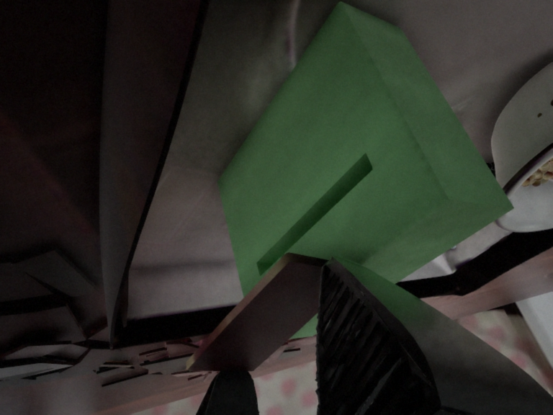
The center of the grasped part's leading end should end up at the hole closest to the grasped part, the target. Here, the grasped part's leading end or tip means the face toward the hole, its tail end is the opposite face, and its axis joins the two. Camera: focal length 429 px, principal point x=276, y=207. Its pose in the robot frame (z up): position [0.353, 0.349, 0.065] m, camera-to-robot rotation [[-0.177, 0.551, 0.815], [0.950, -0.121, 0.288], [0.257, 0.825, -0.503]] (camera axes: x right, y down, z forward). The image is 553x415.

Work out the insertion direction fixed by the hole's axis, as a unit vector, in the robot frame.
[0.34, 0.94, 0.00]
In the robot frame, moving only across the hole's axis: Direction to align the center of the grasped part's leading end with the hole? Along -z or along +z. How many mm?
-z, 26.7 mm
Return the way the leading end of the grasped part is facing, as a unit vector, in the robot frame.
[0.39, 0.91, 0.13]
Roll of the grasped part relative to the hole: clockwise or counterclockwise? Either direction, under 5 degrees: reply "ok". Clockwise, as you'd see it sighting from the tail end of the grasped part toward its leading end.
Counterclockwise
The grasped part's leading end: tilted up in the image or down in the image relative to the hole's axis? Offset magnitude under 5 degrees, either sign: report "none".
Down
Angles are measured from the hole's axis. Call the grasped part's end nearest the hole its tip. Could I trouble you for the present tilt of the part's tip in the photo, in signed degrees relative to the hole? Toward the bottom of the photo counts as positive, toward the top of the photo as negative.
+8°
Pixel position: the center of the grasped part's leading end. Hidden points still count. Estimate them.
x=299, y=326
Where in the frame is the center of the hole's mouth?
x=305, y=223
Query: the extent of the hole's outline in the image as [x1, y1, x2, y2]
[256, 152, 373, 276]
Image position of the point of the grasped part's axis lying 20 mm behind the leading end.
x=241, y=321
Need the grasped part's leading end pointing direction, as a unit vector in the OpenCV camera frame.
[0.83, 0.21, 0.52]
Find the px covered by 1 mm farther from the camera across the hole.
2.0
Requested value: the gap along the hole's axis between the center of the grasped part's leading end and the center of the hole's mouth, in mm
1.7 mm
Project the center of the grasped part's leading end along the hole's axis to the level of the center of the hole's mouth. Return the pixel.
x=304, y=325
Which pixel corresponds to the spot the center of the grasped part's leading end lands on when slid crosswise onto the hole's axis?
x=300, y=223
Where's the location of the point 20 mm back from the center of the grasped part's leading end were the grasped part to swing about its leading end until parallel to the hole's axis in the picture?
x=240, y=331
